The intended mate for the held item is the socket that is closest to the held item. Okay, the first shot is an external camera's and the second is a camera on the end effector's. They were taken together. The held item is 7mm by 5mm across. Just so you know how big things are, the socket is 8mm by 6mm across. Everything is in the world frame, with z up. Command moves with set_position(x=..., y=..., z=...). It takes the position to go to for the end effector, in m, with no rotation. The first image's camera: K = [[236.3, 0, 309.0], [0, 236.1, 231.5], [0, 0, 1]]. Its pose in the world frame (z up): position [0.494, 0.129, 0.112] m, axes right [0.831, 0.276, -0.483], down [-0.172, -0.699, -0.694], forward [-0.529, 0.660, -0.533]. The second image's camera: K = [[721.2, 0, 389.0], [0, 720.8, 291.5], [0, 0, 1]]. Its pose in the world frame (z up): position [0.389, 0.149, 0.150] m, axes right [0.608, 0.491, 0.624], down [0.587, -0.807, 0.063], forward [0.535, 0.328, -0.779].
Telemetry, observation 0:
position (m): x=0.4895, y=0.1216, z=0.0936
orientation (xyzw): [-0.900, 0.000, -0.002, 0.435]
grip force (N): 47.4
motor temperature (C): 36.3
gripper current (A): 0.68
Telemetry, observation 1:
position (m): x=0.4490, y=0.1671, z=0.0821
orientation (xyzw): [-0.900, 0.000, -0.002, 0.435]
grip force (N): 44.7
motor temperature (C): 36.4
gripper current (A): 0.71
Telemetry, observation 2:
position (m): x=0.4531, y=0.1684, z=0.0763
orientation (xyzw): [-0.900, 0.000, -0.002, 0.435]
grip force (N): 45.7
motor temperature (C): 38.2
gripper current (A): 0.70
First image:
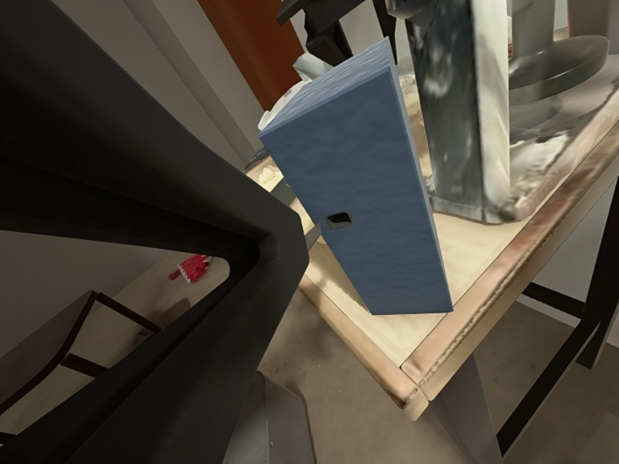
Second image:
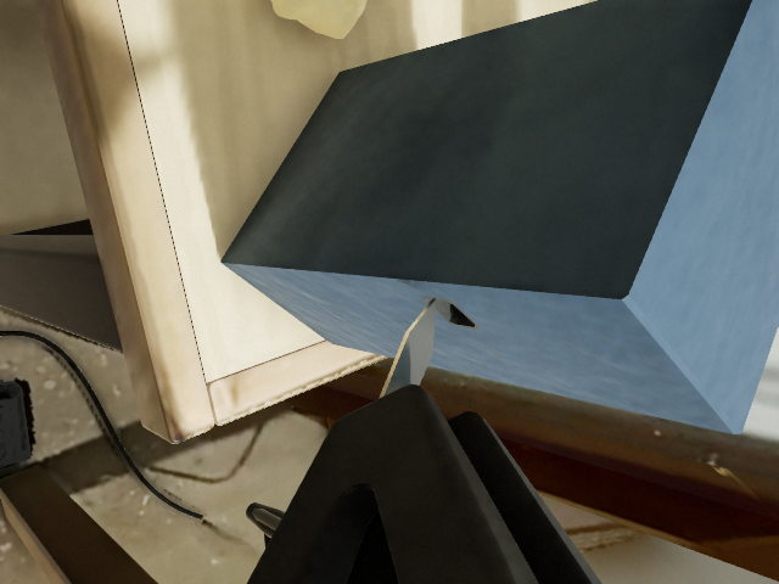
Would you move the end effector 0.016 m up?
set_position(x=0.4531, y=0.1684, z=0.0923)
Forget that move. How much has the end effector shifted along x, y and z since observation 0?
x=-0.0364, y=0.0468, z=-0.0173
